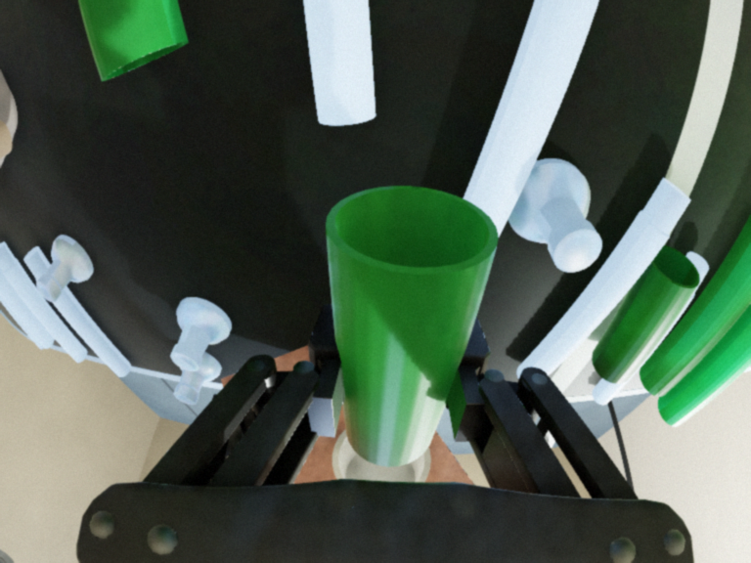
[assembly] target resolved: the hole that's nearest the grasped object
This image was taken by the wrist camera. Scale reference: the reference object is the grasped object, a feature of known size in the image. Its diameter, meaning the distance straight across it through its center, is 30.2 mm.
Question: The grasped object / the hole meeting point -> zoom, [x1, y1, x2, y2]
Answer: [150, 103, 610, 563]
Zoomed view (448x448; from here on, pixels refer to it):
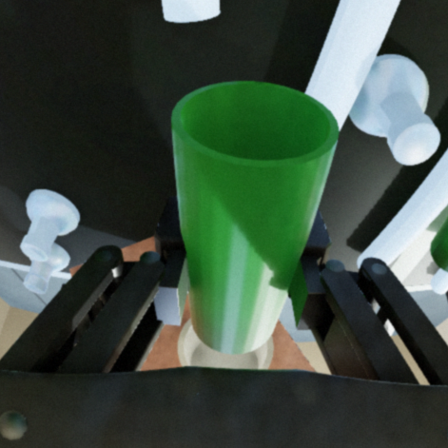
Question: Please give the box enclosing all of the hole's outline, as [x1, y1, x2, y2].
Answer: [183, 309, 267, 385]
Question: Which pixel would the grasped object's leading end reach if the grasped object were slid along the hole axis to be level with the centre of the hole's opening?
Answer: x=231, y=335
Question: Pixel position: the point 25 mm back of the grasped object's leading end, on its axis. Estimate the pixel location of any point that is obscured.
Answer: x=238, y=278
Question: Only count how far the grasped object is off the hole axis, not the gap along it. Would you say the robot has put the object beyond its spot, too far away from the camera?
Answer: Yes
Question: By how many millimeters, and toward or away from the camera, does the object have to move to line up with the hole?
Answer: 5.0 mm toward the camera.
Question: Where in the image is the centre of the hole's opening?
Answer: x=225, y=346
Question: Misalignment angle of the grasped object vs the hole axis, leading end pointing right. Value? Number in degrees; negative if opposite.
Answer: -1
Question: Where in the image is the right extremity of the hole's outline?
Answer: x=267, y=348
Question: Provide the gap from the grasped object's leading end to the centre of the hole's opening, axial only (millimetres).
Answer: 24.5 mm
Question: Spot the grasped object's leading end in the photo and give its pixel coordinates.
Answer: x=233, y=314
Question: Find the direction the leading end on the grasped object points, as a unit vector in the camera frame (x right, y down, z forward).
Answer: [-0.02, 0.77, 0.64]
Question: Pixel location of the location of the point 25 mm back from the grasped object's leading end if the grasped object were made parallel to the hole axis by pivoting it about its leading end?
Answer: x=237, y=283
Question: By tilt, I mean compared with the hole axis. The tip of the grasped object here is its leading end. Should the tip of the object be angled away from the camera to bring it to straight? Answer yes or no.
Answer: yes
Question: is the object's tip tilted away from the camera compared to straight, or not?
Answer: no
